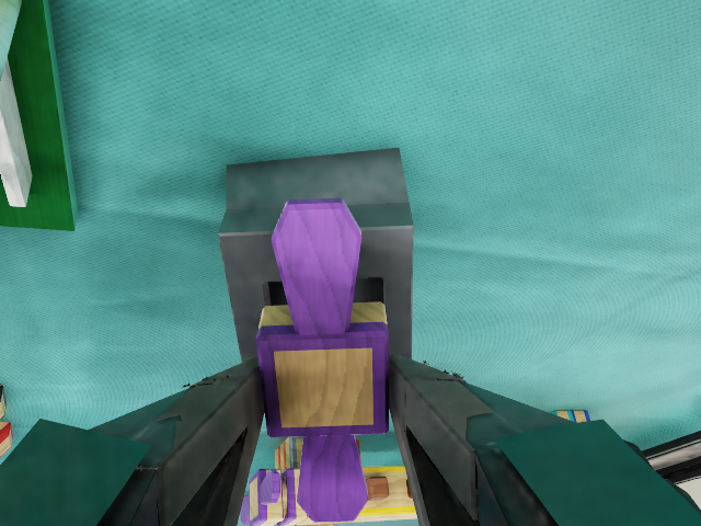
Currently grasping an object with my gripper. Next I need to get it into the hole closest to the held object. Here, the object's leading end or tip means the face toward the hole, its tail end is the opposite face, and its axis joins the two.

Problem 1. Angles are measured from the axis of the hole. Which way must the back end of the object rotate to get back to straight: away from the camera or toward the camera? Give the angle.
Away from the camera, 6°
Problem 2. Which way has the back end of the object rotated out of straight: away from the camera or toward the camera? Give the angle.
Toward the camera, 6°
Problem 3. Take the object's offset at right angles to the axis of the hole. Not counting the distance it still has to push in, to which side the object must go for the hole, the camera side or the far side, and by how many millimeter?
To the far side, 6.1 mm.
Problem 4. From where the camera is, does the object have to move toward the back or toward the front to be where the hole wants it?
back
